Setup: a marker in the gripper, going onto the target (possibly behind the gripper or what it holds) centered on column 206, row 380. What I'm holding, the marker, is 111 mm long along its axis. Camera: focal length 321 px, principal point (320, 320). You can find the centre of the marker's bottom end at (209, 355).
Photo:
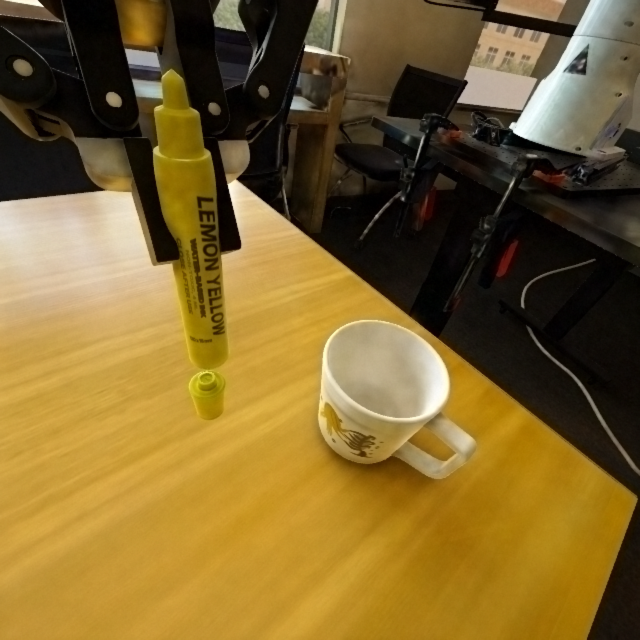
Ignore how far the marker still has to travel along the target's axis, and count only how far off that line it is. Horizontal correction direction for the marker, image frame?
left

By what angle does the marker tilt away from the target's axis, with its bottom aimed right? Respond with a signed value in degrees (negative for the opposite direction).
+1

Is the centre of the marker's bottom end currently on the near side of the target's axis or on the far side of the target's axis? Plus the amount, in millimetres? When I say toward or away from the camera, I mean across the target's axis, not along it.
1.6 mm to the near side
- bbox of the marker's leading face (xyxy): [189, 341, 229, 370]
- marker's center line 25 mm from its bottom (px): (205, 318)
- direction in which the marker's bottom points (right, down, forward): [-0.15, 0.72, 0.68]

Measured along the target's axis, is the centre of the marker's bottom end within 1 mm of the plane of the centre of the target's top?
no
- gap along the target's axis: 21.1 mm
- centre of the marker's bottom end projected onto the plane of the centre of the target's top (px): (212, 381)
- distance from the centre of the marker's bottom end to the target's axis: 3.3 mm
